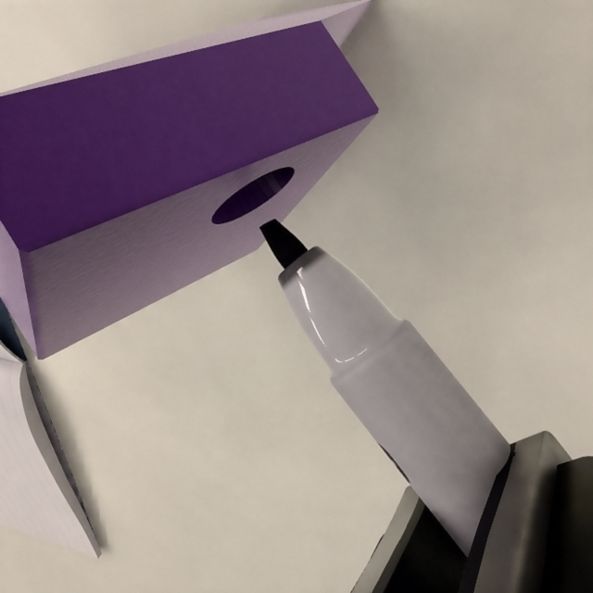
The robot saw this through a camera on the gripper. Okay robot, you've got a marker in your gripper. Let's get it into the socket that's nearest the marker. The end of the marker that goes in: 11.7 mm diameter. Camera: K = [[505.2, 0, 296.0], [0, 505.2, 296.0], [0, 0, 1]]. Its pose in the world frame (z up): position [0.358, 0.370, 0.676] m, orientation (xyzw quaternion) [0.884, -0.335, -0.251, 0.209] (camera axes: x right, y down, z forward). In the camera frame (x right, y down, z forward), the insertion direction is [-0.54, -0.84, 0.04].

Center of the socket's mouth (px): [253, 196]
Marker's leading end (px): [264, 220]
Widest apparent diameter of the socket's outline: 97 px
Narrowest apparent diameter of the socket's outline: 25 px
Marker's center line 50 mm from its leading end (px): [457, 461]
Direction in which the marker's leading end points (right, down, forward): [-0.62, -0.78, 0.02]
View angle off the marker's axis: 80°
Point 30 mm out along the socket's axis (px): [349, 347]
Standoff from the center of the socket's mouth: 5 mm
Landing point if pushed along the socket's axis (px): [248, 195]

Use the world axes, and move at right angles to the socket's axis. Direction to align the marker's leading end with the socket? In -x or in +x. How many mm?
-x, 1 mm

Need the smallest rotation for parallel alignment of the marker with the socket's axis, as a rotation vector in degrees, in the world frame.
[-4, -1, -4]

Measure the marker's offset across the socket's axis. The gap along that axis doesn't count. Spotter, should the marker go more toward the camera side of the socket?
No

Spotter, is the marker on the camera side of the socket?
Yes

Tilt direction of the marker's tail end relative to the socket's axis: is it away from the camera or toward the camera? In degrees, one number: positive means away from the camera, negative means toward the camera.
1

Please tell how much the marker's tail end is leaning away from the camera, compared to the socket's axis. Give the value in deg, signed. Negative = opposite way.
1

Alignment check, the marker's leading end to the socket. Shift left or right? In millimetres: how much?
Right, 1 mm

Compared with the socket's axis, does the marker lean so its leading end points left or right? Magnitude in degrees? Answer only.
Left, 6°
